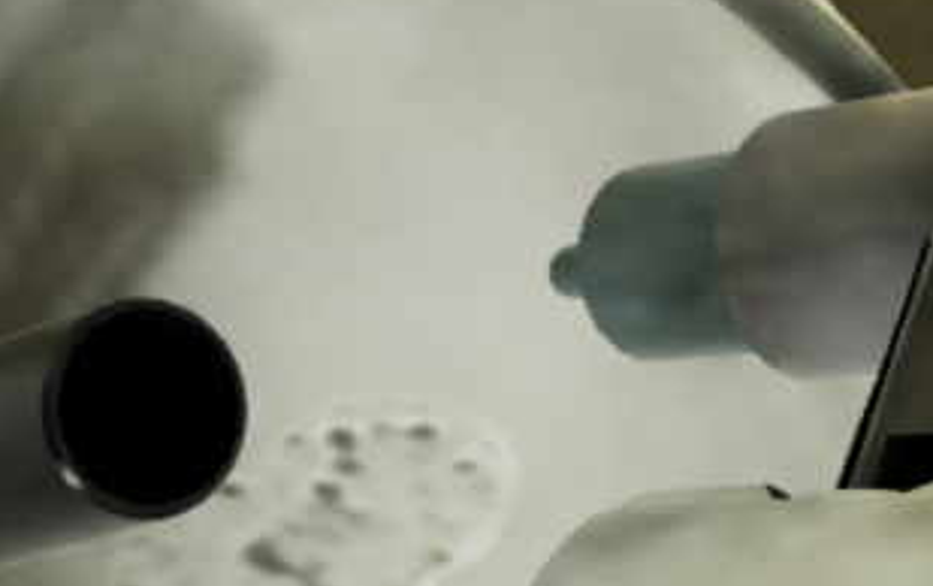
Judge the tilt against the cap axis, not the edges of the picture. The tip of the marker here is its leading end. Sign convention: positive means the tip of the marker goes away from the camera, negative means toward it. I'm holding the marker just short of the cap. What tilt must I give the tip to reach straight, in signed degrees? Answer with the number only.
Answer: -4.3
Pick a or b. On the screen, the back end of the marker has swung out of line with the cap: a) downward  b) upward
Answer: a
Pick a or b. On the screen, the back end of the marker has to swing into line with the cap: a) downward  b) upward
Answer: b
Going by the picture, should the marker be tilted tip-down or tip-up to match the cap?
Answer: tip-down
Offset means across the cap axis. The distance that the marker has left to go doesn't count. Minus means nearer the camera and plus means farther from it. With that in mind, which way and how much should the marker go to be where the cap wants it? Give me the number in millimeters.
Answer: -3.0 mm
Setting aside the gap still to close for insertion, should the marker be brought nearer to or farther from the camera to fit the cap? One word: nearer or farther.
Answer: nearer
